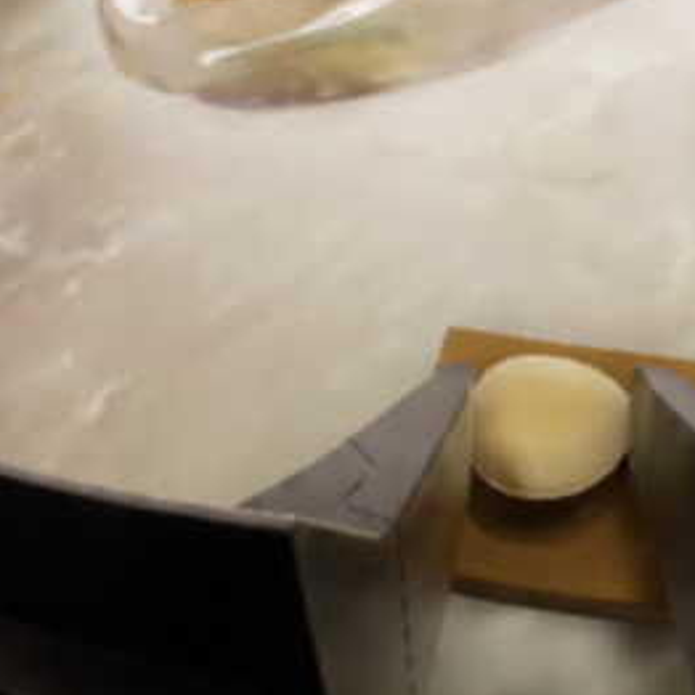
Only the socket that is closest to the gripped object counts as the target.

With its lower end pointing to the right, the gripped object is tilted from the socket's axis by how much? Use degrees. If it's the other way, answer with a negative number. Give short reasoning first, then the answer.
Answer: Lower end at (546, 438)
10 mm back along its center line: (550, 401)
If it were straight, that would be at (547, 409)
The difference has a component of 2.5 px to the right
At about 6.48 px/mm, that's 2.5 / 6.48 = 0.4 mm
Its rear end leans asin(0.4 / 10) = 2° that way, so its lower end points to the left
Answer: -2
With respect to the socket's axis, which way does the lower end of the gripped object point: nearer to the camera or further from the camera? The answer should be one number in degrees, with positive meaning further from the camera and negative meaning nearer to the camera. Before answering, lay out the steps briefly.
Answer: If it were straight, the gripped object would be seen about 27° from end-on
It's seen about 36° from end-on
Its rear end leans 36 - 27 = 9° further from the camera, so its lower end points nearer to the camera
Answer: -9
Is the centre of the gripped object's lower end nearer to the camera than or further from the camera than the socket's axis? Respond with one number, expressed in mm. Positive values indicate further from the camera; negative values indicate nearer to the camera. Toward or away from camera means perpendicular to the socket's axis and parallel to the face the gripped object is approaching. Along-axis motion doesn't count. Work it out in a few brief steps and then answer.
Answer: Lower end at (546, 438), socket at (542, 461)
Gap along the axis ≈ 3.9 mm
Pushed straight in, it lands at (545, 448)
Its miss has a component of 13.0 px further from the camera
Scale that way ≈ 5.23 px/mm
Offset = 13.0 / 5.23 = 2.5 mm
Answer: 2.5
